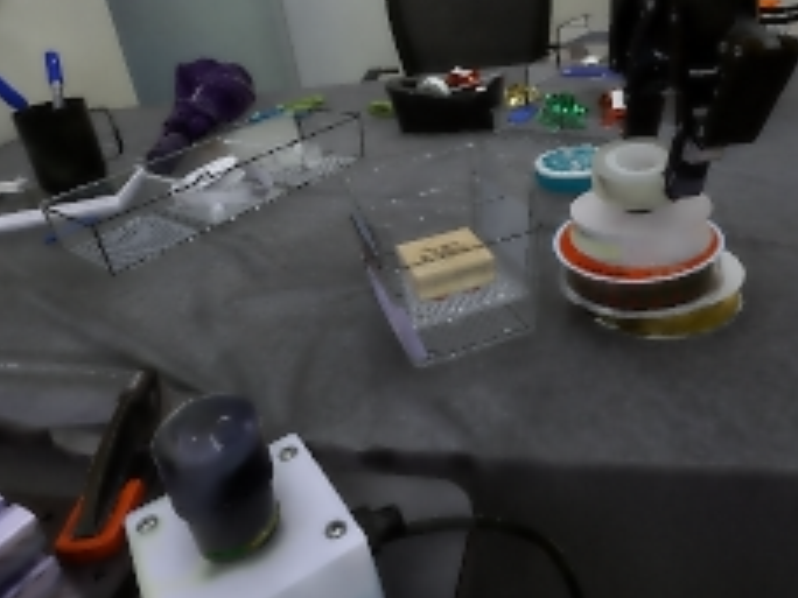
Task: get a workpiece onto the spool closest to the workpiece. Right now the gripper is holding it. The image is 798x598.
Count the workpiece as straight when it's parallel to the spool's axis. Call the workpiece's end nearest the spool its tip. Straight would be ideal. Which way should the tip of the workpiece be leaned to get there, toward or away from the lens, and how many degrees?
Toward the lens, 12°
